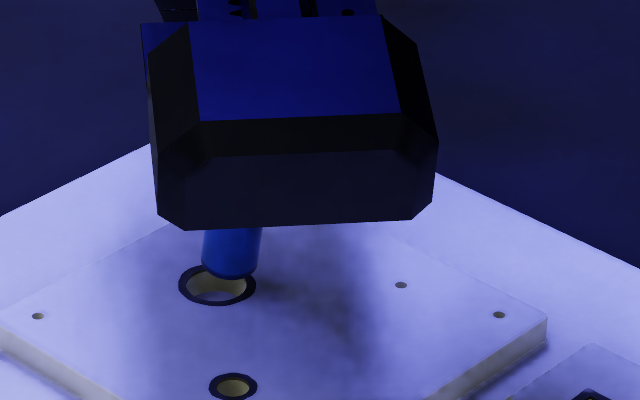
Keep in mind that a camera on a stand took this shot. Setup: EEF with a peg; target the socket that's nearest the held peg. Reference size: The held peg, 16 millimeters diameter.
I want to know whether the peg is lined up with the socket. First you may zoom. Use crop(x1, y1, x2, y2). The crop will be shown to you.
crop(130, 180, 290, 340)
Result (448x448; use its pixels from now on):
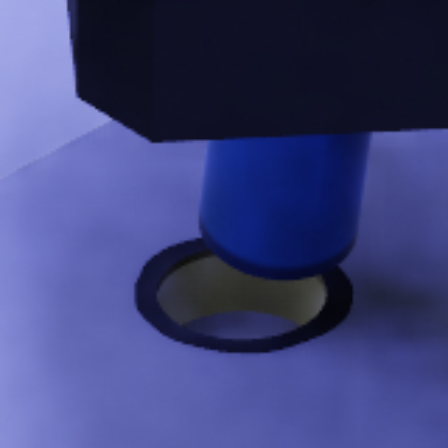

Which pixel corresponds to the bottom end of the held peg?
[277, 226]

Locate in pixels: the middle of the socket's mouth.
[241, 292]

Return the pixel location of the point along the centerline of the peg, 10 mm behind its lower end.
[286, 155]

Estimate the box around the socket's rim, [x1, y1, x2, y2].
[156, 245, 326, 339]

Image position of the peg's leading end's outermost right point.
[357, 232]

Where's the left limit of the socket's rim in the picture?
[156, 291]

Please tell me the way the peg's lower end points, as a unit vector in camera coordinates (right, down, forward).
[-0.12, 0.72, 0.68]

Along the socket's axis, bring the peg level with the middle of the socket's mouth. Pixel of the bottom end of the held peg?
[276, 309]

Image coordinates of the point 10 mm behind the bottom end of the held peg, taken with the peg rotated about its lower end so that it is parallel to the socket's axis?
[278, 141]

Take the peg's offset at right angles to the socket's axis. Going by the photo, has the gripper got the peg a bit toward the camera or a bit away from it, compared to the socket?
A bit toward the camera, 3.2 mm.

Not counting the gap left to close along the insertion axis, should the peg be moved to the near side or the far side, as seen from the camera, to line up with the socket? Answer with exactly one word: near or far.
far

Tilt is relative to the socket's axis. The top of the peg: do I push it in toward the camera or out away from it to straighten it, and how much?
Out away from the camera, 12 degrees

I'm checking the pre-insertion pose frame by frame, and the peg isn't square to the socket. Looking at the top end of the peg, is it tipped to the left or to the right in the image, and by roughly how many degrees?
To the right, about 5°

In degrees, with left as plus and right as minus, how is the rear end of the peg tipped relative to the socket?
-5°
